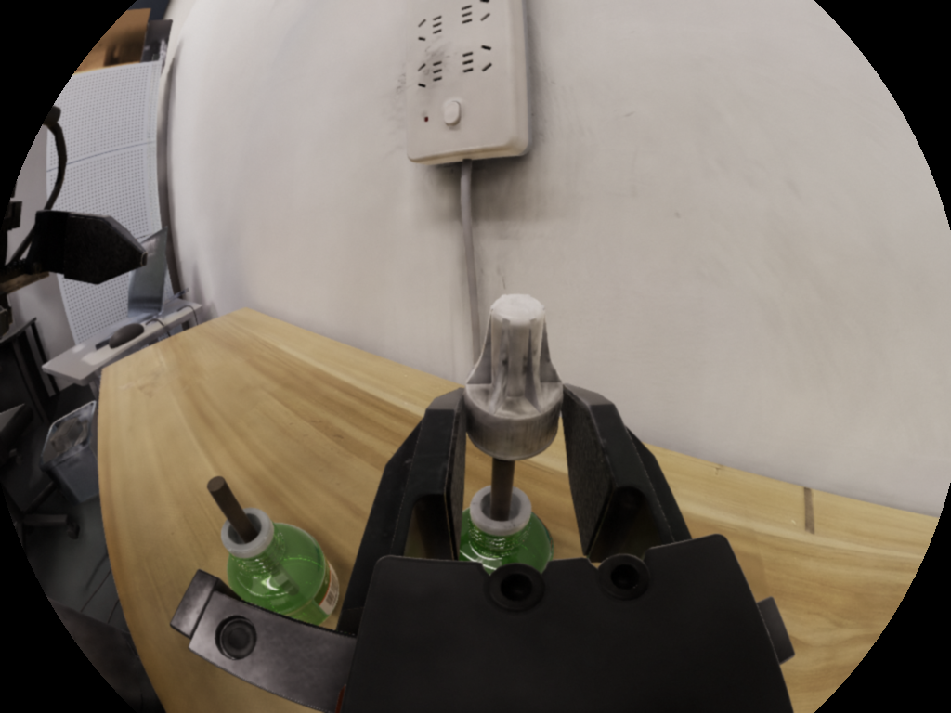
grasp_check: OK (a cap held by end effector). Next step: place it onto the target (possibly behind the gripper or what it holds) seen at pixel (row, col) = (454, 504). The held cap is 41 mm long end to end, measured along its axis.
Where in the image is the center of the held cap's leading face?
(511, 422)
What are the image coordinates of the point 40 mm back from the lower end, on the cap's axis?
(517, 307)
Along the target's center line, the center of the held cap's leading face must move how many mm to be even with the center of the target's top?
6 mm
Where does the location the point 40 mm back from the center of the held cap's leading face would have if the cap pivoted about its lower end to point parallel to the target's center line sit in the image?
(519, 292)
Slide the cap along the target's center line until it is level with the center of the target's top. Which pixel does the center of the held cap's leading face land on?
(510, 438)
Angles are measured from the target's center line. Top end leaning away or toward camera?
toward
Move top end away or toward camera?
away
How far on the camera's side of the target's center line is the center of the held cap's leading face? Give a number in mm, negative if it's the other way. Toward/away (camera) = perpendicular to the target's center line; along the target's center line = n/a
-8
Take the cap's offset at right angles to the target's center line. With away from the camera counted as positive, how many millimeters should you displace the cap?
-8 mm
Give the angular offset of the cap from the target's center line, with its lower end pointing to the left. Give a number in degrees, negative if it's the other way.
-0.6
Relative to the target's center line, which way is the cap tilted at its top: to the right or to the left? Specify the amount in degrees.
Left, 0.6°
